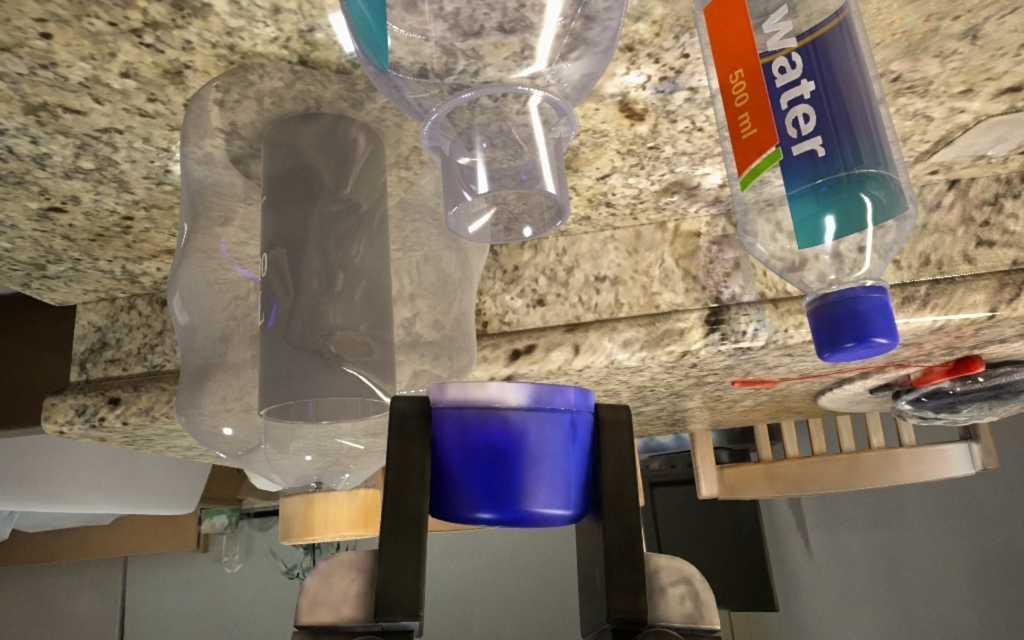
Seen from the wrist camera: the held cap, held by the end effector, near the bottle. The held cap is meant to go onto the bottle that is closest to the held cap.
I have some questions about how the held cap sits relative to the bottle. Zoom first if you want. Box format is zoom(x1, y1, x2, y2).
zoom(140, 70, 710, 640)
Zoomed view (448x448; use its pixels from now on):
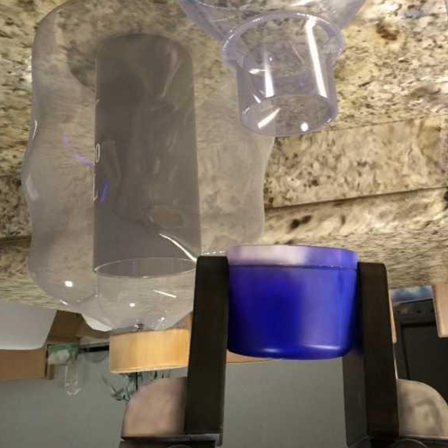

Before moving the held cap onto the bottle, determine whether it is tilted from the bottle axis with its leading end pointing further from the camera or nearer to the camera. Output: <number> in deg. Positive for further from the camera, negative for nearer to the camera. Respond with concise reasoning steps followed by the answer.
If it were straight, the held cap would be seen about 78° from end-on
It's seen about 85° from end-on
Its back end leans 85 - 78 = 7° further from the camera, so its leading end points nearer to the camera
Answer: -7

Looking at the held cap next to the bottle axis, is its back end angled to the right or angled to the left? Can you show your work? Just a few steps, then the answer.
Leading end at (290, 250)
20 mm back along its center line: (287, 338)
If it were straight, that would be at (299, 338)
The difference has a component of 11.5 px to the left
At about 4.45 px/mm, that's 11.5 / 4.45 = 2.6 mm
Its back end leans asin(2.6 / 20) = 7° that way, so its leading end points to the right
Answer: left

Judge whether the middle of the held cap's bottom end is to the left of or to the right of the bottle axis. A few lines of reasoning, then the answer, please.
Leading end at (290, 250), bottle at (289, 116)
Gap along the axis ≈ 35.0 mm
Pushed straight on, it lands at (278, 114)
Its miss has a component of 11.0 px to the left
Scale that way ≈ 3.95 px/mm
Offset = 11.0 / 3.95 = 2.8 mm
Answer: left

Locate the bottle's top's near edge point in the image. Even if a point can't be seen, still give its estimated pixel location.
(287, 92)

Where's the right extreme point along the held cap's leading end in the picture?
(357, 252)

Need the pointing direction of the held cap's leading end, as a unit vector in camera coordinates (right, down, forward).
[0.03, -0.98, 0.18]

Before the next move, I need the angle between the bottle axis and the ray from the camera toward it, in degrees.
64
